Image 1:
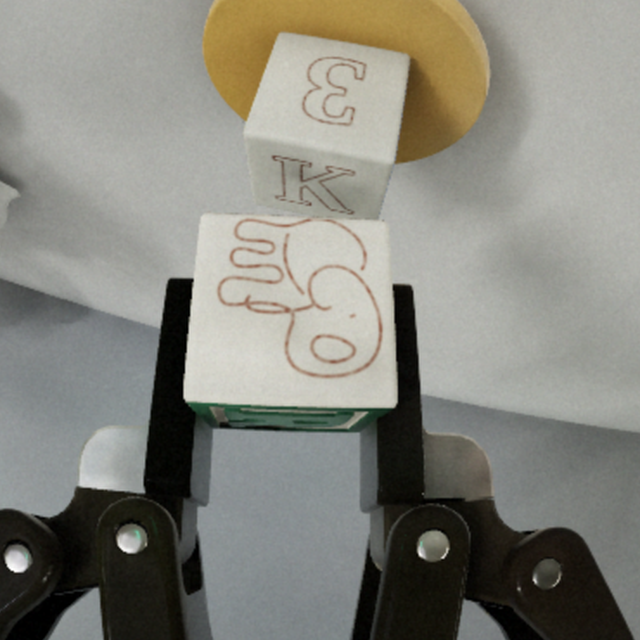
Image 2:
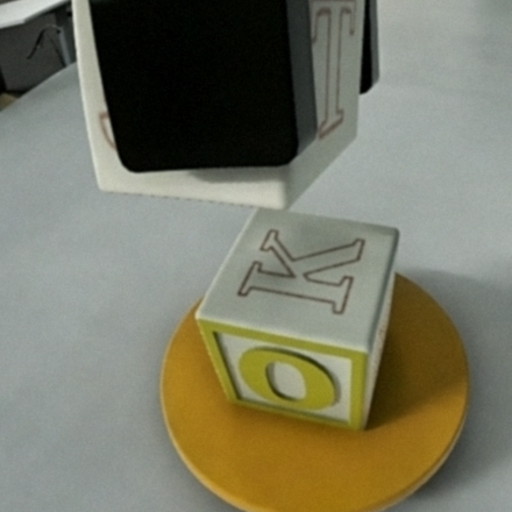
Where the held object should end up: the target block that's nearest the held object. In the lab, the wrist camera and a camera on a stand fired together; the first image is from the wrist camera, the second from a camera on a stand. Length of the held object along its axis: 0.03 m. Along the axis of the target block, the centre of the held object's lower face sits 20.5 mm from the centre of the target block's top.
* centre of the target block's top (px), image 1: (315, 186)
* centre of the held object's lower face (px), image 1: (291, 254)
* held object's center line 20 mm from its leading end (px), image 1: (288, 361)
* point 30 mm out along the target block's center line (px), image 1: (281, 318)
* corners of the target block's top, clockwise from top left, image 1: (240, 132), (395, 162), (375, 231), (252, 205)
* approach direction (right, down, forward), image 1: [0.24, -0.88, 0.40]
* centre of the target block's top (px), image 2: (303, 265)
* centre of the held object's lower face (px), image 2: (236, 161)
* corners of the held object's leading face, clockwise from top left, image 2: (96, 195), (204, 129), (358, 140), (289, 216)
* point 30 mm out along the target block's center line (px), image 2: (295, 109)
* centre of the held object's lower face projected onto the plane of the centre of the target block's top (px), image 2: (251, 258)
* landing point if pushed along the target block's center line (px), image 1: (315, 161)

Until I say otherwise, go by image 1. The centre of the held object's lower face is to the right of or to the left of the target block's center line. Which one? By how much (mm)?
left, 1 mm

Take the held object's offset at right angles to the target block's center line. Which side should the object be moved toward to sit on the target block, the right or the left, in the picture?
right

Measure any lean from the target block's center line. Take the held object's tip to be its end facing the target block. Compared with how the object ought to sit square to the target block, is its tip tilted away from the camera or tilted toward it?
Away from the camera

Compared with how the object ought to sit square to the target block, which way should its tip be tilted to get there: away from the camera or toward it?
Toward it

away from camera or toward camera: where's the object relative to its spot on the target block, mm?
toward camera, 10 mm

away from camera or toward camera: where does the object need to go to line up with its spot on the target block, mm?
away from camera, 10 mm

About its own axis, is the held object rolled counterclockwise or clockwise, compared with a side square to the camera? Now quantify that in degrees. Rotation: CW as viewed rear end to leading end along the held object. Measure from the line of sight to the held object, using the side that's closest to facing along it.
clockwise, 2.2°

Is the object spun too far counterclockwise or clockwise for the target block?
Clockwise

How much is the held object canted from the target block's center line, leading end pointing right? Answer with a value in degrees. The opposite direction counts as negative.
-11.9

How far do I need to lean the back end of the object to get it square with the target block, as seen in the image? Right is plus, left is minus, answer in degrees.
-11.9°

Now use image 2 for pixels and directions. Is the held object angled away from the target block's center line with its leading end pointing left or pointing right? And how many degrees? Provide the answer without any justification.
left, 2.6°
